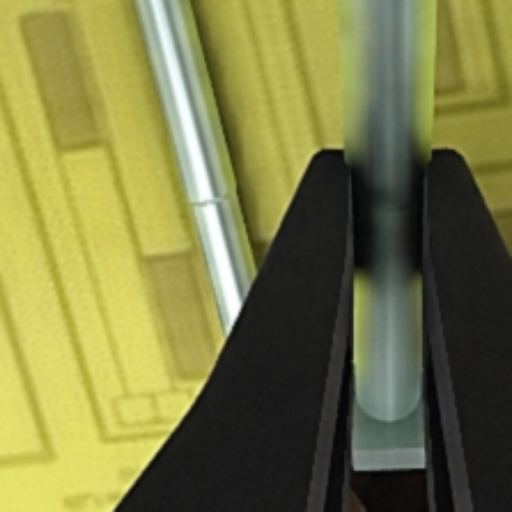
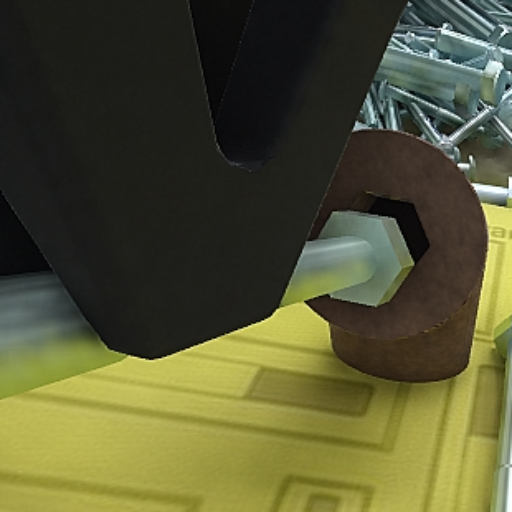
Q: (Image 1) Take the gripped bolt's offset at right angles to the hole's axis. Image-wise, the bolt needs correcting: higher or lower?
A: Lower
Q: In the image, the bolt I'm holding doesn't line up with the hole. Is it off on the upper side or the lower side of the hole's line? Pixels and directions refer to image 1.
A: upper
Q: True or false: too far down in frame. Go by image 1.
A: False
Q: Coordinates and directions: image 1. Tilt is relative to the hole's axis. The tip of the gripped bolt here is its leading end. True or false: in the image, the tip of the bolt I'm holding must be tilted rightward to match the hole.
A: True
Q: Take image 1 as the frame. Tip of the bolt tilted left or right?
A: Left
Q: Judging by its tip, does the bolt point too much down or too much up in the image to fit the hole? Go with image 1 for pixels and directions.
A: down
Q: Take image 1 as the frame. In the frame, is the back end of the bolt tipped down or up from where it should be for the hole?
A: up
